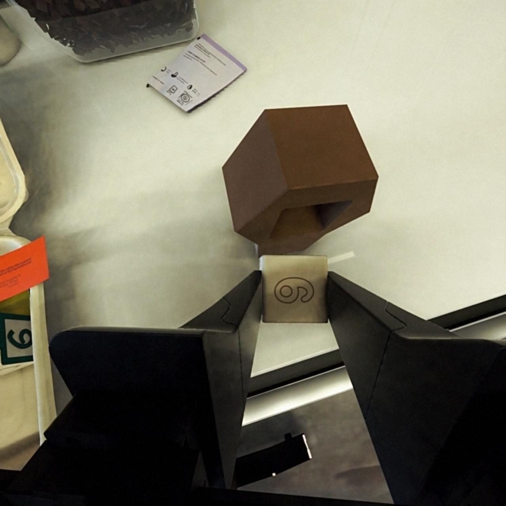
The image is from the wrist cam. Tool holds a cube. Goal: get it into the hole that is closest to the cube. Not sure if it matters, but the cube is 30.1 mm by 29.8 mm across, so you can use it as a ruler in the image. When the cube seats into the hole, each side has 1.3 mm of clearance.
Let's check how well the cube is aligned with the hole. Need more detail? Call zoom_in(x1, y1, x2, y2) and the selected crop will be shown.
zoom_in(190, 180, 380, 370)
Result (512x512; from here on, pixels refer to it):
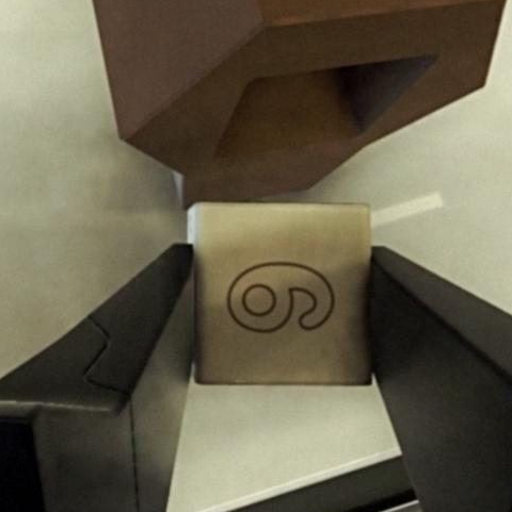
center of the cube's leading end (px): [268, 207]
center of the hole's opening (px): [313, 112]
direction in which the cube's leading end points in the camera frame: [0.01, -1.00, 0.07]
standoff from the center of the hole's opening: 12.3 mm
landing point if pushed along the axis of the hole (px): [252, 149]
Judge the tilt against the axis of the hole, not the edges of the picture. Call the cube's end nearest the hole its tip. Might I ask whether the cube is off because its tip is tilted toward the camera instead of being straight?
Yes
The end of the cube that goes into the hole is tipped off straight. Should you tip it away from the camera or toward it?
away
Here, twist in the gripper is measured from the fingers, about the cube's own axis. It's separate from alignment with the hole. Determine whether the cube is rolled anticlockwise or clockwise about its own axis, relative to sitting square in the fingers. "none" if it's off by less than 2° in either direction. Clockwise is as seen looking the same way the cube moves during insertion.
clockwise
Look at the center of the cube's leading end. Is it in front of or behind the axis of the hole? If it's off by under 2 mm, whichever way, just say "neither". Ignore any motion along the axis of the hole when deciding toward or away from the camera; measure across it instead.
behind
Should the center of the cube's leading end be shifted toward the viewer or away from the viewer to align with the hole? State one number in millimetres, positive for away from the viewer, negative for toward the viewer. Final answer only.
-9.7
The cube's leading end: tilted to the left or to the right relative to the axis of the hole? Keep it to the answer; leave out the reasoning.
right
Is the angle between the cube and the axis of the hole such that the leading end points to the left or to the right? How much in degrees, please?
15° right
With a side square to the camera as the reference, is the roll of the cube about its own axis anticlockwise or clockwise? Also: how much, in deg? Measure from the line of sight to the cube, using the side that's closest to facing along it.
10° clockwise
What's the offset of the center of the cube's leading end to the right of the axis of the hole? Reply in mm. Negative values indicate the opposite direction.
-12.6
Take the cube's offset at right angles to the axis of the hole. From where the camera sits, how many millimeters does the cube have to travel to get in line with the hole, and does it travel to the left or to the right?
12.6 mm, to the right
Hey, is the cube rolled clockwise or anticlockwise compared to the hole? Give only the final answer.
anticlockwise
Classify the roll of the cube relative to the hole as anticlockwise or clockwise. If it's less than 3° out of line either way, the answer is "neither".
anticlockwise
